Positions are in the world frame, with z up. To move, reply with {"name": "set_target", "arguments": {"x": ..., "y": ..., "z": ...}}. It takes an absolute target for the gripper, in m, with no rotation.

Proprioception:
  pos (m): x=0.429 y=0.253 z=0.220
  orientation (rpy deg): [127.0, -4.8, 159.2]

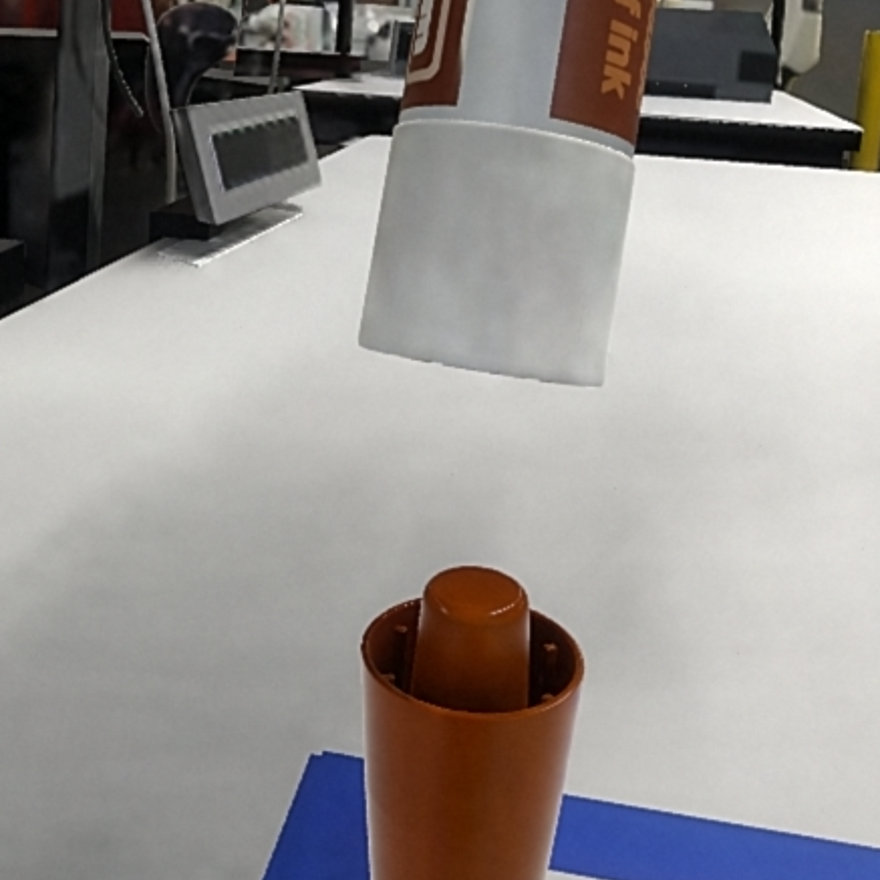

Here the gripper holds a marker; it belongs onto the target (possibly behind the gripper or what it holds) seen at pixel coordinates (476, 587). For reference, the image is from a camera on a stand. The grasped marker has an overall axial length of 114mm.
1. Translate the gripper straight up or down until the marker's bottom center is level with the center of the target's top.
{"name": "set_target", "arguments": {"x": 0.429, "y": 0.253, "z": 0.198}}

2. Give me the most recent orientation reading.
[127.0, -4.8, 159.2]

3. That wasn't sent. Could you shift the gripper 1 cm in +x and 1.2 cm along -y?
{"name": "set_target", "arguments": {"x": 0.439, "y": 0.241, "z": 0.220}}
